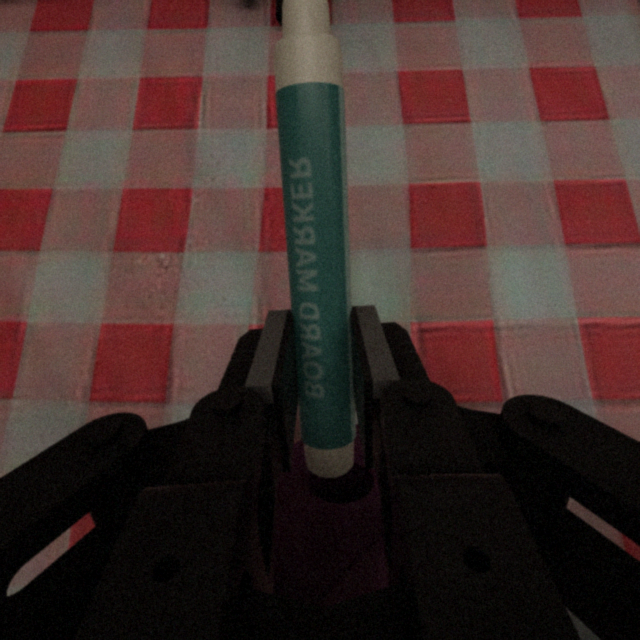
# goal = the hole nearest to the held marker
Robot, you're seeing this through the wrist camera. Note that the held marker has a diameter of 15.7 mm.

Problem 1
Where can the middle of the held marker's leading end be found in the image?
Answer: [330, 464]

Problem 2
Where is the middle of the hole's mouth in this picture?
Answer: [341, 480]

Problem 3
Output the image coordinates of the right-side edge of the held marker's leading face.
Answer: [354, 463]

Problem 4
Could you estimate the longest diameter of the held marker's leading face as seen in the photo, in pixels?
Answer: 48 px

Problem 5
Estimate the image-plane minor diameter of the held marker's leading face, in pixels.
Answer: 29 px

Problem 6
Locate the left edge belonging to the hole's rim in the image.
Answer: [307, 481]

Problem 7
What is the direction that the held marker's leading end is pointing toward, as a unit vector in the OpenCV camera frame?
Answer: [0.05, 0.97, 0.25]

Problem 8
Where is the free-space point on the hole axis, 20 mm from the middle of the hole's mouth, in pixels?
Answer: [338, 414]

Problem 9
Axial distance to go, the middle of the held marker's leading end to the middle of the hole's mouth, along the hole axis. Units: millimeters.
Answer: 2.0 mm

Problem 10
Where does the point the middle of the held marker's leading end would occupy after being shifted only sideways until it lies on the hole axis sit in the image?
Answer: [340, 474]

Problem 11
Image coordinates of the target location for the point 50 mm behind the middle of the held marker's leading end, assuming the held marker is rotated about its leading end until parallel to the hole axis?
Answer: [321, 293]

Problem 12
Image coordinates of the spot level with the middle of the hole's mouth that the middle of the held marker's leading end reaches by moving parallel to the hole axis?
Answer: [330, 470]

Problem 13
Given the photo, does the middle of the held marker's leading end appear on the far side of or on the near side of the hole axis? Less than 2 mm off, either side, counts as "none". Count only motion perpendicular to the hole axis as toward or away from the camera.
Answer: Far side

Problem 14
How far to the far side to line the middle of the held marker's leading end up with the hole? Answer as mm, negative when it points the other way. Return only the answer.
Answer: -4.8

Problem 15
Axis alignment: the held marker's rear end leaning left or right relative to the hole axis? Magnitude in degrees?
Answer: Left, 0.2 degrees

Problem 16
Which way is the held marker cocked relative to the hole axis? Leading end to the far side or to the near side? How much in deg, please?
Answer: Far side, 1.2 degrees
